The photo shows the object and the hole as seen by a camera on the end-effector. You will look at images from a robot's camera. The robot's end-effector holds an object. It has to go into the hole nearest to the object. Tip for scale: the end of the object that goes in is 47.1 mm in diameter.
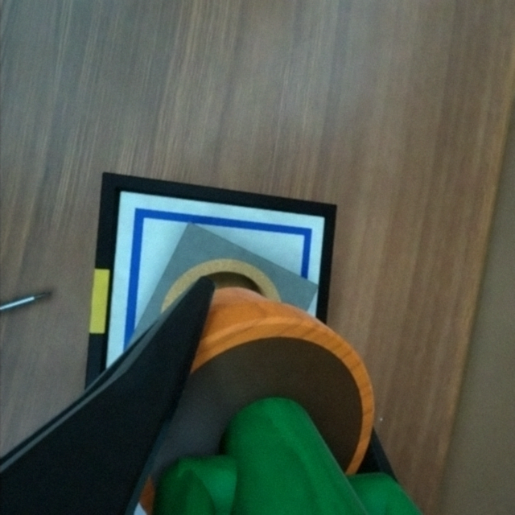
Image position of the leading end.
[230, 336]
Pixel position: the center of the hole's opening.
[224, 320]
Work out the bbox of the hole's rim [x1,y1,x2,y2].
[173, 271, 271, 368]
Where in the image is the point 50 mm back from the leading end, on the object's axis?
[260, 421]
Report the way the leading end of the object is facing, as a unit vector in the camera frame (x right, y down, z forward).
[-0.25, -0.13, 0.96]
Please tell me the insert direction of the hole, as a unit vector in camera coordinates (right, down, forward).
[-0.21, -0.03, 0.98]
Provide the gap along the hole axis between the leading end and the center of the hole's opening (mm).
22.4 mm
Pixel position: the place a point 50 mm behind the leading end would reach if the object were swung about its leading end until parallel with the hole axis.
[253, 402]
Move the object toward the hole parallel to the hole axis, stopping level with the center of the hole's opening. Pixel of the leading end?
[225, 322]
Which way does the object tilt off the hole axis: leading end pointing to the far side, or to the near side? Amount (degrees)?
Near side, 6 deg
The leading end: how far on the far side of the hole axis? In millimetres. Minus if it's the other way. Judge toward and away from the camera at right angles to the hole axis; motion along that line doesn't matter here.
1.2
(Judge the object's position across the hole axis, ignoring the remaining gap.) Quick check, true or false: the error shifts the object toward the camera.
False
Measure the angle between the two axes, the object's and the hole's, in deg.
6 deg
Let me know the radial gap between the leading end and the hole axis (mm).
1.2 mm
